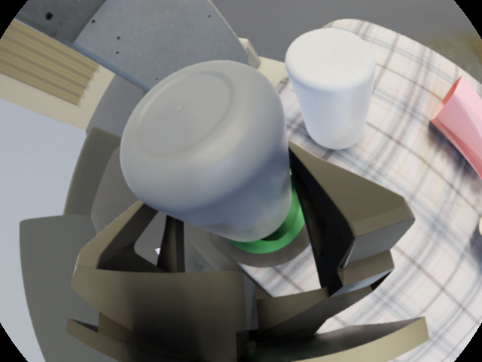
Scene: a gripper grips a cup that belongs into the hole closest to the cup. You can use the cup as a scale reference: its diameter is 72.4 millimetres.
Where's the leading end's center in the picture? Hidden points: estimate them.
(246, 196)
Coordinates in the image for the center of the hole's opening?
(257, 201)
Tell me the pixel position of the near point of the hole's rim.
(298, 211)
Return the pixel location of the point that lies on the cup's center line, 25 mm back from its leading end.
(238, 185)
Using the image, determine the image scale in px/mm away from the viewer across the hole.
1.1
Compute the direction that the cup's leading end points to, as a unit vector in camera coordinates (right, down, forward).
[0.25, 0.37, 0.90]
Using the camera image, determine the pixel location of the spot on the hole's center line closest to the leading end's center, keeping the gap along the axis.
(249, 199)
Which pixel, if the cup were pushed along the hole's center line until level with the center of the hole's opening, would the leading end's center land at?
(254, 198)
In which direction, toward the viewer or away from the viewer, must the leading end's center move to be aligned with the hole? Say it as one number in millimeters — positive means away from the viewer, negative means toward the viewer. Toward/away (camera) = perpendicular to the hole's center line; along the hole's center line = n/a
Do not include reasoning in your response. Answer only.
-3
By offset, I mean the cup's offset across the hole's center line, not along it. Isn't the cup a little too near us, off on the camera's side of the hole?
No
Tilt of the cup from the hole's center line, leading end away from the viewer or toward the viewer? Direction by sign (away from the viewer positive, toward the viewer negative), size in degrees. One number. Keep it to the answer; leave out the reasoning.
9
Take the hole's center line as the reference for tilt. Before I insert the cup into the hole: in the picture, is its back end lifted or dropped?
Lifted
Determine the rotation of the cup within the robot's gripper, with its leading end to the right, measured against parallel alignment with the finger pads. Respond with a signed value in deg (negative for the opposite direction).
1
